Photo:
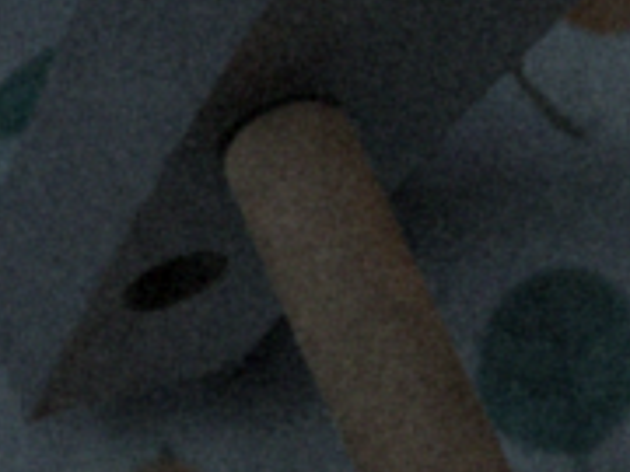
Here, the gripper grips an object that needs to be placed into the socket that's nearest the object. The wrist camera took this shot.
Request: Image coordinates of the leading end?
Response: (275, 123)
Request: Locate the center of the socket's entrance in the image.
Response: (278, 133)
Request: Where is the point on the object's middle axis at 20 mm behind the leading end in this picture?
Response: (335, 255)
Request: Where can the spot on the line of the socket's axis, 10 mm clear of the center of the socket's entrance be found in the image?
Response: (305, 197)
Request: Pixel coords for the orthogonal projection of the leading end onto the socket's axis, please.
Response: (280, 140)
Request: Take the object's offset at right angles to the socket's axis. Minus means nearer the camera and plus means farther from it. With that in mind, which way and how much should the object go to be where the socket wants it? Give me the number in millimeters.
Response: +4.9 mm
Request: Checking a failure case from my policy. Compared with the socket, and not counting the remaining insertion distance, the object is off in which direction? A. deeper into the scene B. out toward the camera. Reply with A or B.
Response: B
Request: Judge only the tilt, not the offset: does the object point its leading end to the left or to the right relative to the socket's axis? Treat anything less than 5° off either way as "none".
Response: none
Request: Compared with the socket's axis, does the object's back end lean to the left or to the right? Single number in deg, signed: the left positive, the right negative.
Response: -1
